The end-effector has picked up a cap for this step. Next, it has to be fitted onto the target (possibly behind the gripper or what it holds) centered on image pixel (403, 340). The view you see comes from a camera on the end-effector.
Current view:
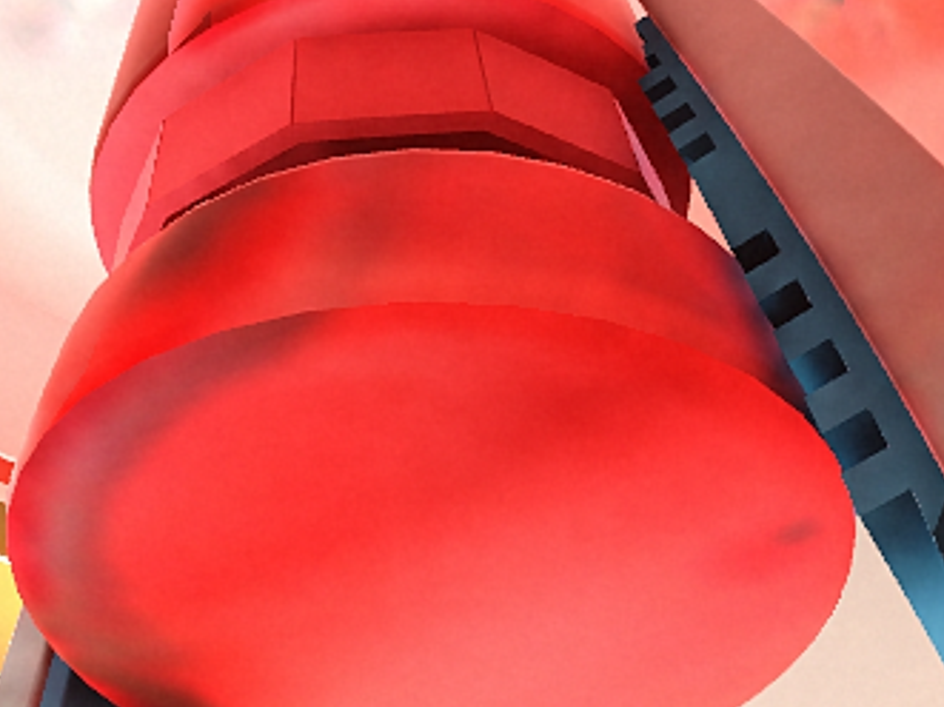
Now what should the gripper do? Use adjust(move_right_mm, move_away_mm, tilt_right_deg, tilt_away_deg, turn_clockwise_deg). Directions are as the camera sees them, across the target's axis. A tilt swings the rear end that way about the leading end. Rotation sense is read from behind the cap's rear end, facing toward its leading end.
adjust(-0.9, 0.2, 4, 14, 0)
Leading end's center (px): [430, 484]
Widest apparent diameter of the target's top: 576 px
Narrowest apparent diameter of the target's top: 360 px
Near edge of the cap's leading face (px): [412, 138]
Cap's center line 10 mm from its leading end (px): [431, 618]
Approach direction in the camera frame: [-0.08, -0.74, 0.67]
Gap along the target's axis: 11.6 mm
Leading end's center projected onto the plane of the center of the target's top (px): [416, 337]
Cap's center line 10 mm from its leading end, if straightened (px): [445, 635]
